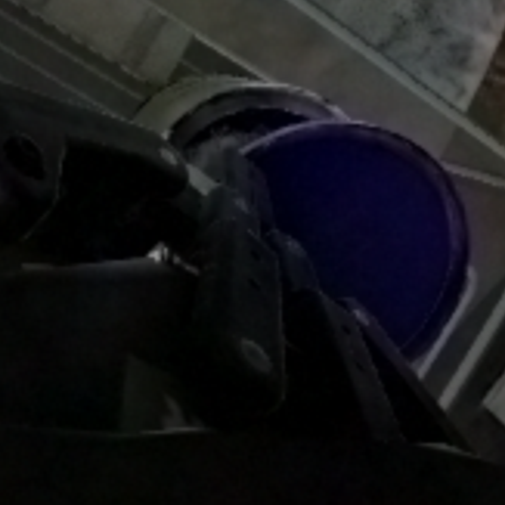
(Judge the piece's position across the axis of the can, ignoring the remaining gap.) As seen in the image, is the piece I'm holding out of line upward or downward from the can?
downward

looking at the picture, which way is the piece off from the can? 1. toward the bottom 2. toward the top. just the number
1

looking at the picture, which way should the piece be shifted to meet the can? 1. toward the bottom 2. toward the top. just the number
2

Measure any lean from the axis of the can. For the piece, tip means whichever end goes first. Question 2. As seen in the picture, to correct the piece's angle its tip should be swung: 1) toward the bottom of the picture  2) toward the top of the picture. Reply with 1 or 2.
1

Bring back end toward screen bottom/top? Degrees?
Toward screen top, 5.7°

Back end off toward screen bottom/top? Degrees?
Toward screen bottom, 5.7°

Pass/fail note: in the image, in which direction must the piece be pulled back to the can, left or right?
Left

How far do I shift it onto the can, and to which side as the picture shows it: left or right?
4 mm to the left

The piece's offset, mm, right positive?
4 mm

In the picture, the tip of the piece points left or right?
right

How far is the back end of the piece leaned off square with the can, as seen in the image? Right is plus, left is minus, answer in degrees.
-7.3°
